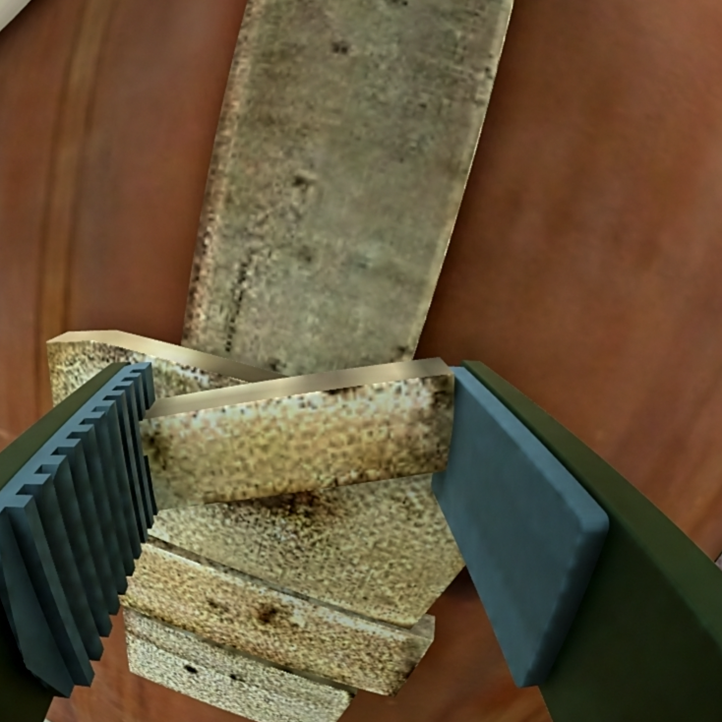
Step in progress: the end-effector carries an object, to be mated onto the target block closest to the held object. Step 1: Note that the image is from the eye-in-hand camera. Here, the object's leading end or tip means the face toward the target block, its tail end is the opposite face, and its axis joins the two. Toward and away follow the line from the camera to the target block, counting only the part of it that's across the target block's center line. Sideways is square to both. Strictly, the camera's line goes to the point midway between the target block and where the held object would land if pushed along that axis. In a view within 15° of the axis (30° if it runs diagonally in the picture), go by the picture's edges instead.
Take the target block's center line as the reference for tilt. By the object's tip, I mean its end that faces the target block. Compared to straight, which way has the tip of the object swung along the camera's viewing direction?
Away from the camera
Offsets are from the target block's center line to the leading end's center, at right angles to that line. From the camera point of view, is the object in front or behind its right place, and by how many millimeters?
In front, 24.8 mm
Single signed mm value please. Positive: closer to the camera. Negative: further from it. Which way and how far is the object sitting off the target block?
24.8
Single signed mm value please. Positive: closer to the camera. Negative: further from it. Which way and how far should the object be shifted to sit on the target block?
-24.8
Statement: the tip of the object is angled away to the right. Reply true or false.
false
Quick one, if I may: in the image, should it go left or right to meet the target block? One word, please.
left
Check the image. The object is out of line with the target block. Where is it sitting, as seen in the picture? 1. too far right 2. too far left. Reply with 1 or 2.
1
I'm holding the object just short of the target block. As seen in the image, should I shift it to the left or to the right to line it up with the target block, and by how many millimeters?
To the left, 1.3 mm
